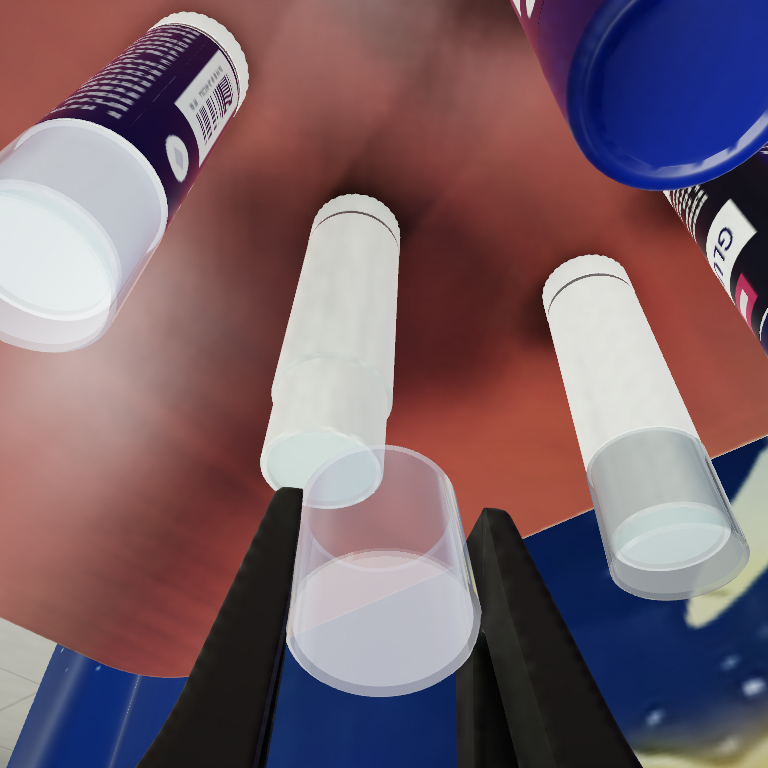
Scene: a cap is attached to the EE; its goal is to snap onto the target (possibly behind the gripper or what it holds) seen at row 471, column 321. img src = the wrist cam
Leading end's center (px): (378,511)
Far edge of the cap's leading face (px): (371,572)
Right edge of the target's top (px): (383,477)
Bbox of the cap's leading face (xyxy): [299, 443, 457, 572]
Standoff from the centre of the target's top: 13.5 mm
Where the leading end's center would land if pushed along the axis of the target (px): (382,449)
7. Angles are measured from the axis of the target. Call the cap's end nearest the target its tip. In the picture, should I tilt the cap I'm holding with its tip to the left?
No
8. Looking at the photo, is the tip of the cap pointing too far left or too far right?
It's pointing too far left.
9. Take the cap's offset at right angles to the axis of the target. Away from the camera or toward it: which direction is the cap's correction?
Away from the camera.
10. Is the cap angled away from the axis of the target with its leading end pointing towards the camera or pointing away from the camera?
Away
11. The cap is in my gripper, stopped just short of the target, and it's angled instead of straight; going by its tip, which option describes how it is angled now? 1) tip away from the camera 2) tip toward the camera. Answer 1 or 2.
1
